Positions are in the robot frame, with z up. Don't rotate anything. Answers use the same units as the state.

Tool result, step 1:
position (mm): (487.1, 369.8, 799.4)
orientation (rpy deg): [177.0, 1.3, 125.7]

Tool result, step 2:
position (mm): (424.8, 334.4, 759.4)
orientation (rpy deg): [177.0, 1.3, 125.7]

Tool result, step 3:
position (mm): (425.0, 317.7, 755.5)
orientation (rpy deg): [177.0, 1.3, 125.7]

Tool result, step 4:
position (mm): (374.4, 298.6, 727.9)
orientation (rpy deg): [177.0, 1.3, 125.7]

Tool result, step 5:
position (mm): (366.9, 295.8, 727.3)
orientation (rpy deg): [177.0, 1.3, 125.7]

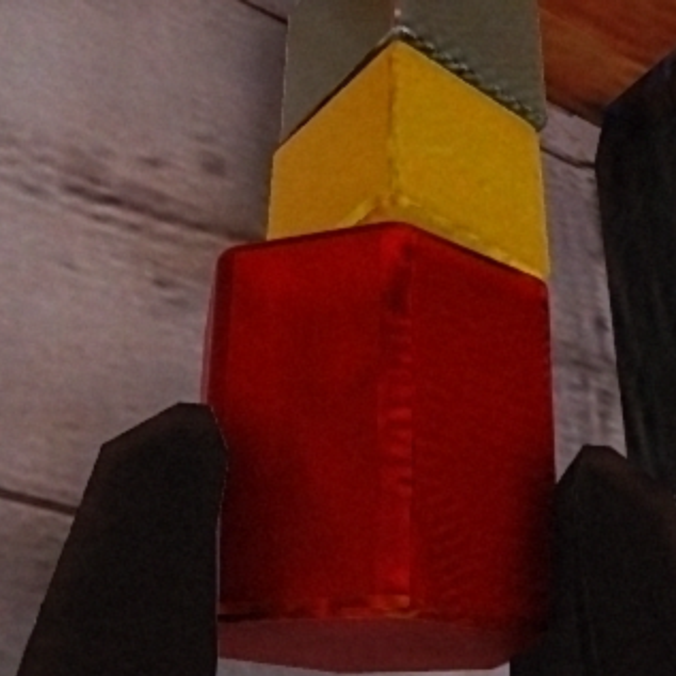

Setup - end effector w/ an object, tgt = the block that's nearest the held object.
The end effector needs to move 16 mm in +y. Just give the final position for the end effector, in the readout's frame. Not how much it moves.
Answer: (366.9, 311.8, 727.3)
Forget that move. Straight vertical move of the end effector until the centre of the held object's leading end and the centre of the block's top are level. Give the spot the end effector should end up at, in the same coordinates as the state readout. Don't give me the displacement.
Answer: (366.9, 295.8, 712.3)
